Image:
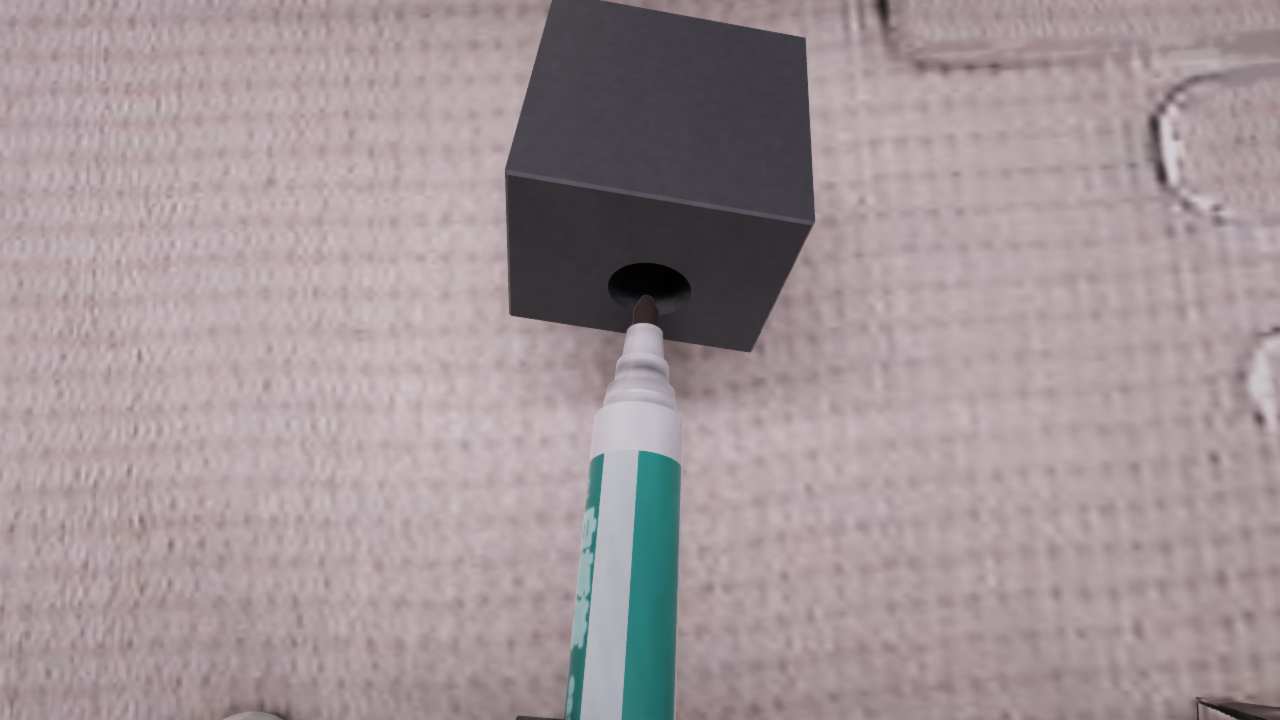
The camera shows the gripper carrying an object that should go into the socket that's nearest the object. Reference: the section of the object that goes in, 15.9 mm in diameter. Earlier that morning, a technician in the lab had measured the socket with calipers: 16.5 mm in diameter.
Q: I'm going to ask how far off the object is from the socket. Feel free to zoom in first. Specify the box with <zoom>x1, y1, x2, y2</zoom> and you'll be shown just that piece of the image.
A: <zoom>400, 160, 820, 580</zoom>
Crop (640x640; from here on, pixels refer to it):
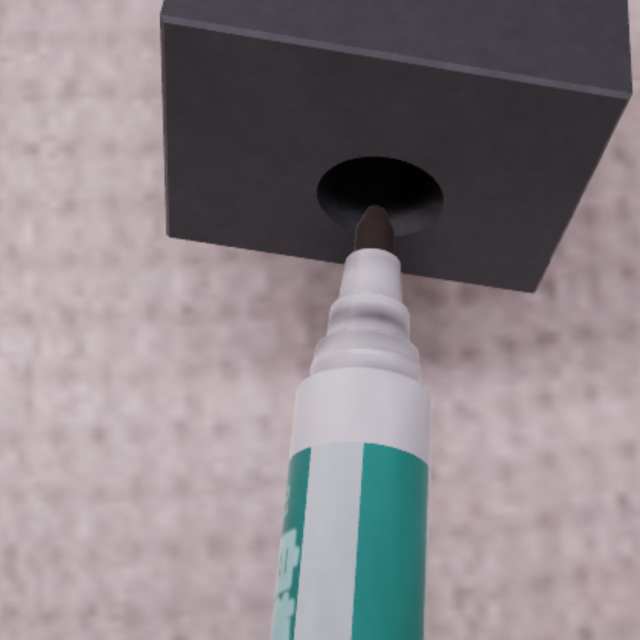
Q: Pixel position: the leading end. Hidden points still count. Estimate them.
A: (376, 208)
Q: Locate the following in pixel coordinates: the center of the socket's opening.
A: (380, 198)
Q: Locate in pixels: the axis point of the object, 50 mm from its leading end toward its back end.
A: (351, 598)
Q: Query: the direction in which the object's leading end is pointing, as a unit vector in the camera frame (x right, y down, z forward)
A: [0.06, -0.86, 0.51]
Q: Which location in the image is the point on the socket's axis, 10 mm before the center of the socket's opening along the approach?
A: (373, 261)
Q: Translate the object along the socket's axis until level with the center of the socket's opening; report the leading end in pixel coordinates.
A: (378, 195)
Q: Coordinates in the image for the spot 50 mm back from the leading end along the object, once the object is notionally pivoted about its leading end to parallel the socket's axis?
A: (334, 590)
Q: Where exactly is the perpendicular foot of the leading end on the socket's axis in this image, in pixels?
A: (378, 211)
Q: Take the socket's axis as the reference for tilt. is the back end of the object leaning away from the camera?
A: yes
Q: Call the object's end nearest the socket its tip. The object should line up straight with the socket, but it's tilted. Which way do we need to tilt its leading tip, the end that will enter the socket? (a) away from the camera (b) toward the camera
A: a
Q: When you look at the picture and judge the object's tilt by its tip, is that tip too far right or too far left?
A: The tip is too far left.
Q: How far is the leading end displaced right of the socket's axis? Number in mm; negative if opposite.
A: -0.3
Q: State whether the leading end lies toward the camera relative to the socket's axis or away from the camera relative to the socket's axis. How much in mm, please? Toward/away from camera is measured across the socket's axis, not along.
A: Toward, 0.6 mm
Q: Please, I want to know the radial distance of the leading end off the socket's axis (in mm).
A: 0.7 mm
